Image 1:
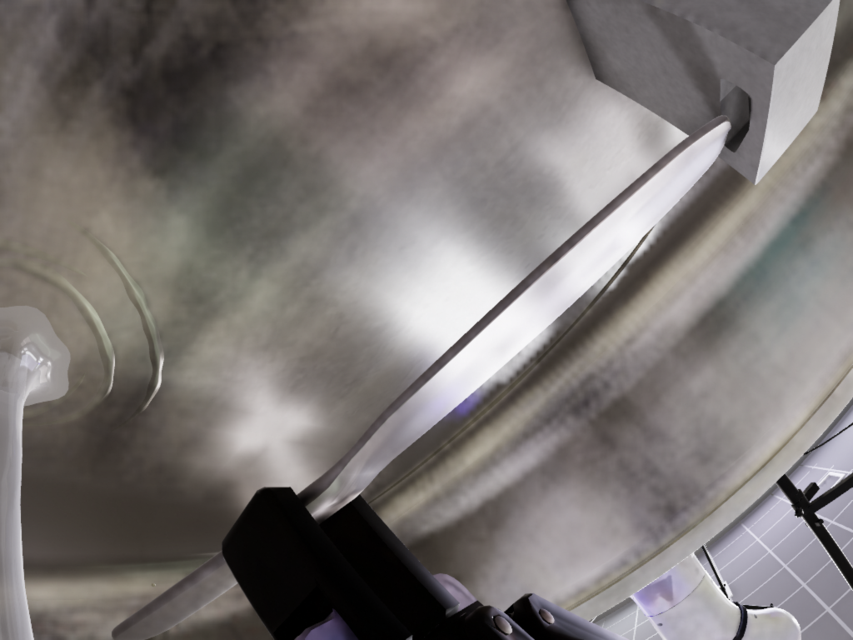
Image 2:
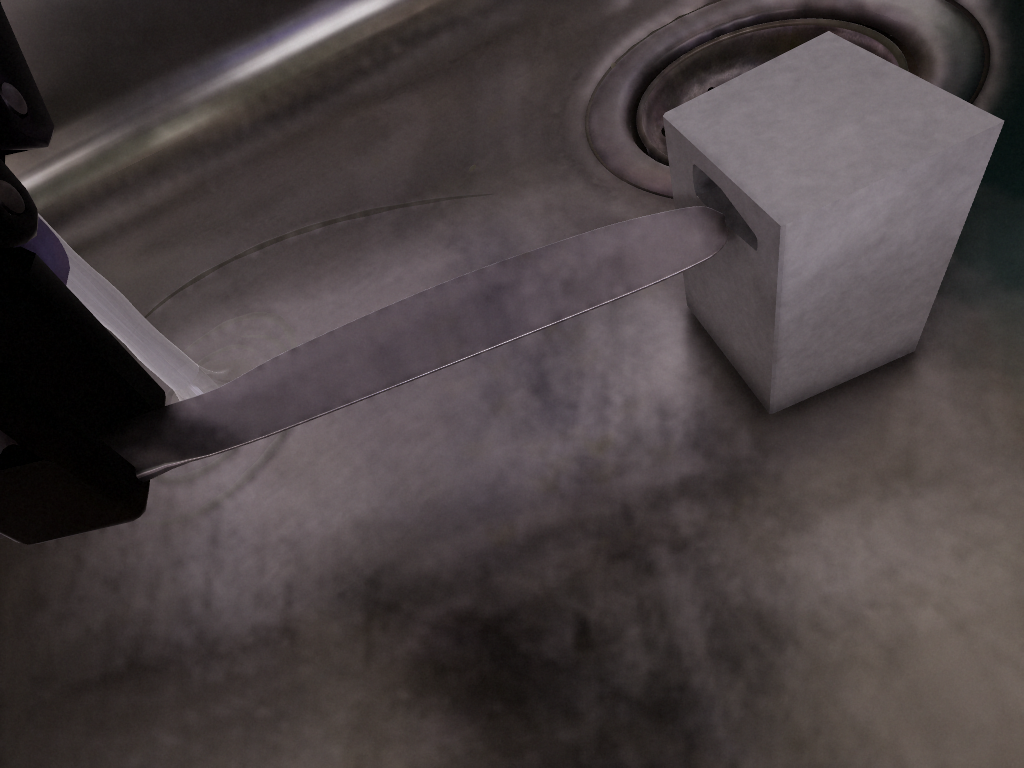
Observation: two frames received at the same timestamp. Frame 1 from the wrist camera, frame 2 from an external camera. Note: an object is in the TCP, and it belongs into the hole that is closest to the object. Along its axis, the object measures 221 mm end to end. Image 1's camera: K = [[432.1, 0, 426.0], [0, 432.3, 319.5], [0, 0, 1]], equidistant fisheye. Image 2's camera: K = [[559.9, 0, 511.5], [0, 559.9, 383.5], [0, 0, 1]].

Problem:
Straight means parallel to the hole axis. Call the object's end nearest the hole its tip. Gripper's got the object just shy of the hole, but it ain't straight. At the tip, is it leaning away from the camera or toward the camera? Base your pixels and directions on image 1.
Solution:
Away
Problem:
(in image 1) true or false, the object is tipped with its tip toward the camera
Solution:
false
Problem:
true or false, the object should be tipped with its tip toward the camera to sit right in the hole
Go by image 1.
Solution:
true
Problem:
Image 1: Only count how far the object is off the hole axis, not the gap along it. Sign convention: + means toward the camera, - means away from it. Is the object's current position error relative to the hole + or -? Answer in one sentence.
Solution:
The error is -.
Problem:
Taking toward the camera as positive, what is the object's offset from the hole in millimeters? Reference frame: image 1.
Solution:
-1.9 mm
